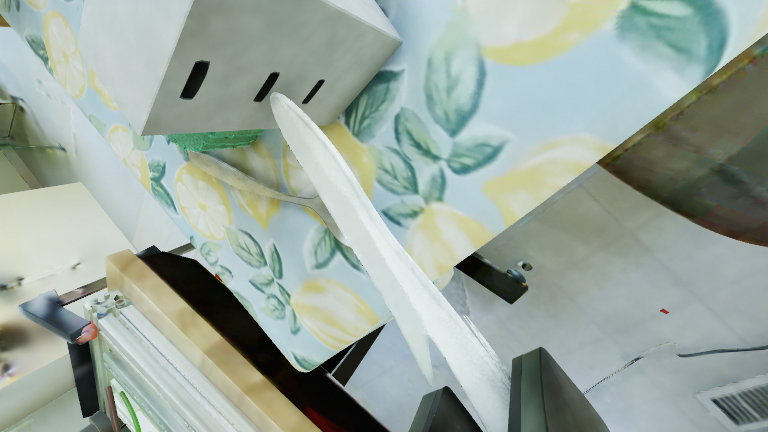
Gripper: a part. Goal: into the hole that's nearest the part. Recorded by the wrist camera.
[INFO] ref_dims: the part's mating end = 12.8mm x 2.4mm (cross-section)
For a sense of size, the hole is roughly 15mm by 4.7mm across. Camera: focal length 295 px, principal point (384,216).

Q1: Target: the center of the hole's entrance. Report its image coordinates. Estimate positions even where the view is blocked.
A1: (266,87)

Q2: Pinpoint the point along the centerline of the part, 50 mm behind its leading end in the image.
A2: (338,187)

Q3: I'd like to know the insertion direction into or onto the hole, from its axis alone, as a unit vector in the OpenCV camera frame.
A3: [-0.58, -0.82, 0.02]

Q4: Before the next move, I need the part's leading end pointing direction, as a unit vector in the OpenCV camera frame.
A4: [-0.56, -0.75, 0.35]

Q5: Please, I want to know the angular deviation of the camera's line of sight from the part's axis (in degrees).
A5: 40 degrees

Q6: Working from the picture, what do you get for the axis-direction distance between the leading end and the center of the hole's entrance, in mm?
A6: 4 mm

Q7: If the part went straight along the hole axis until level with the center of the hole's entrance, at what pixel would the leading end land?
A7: (265,85)

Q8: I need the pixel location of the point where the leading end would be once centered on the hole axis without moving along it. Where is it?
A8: (273,96)

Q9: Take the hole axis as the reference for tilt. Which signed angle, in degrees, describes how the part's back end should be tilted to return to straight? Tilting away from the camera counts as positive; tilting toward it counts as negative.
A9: +20°

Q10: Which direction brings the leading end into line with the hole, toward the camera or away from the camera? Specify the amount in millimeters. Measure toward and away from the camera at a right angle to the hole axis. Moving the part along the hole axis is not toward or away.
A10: away, 2 mm

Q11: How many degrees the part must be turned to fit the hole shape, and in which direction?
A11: 7° counterclockwise
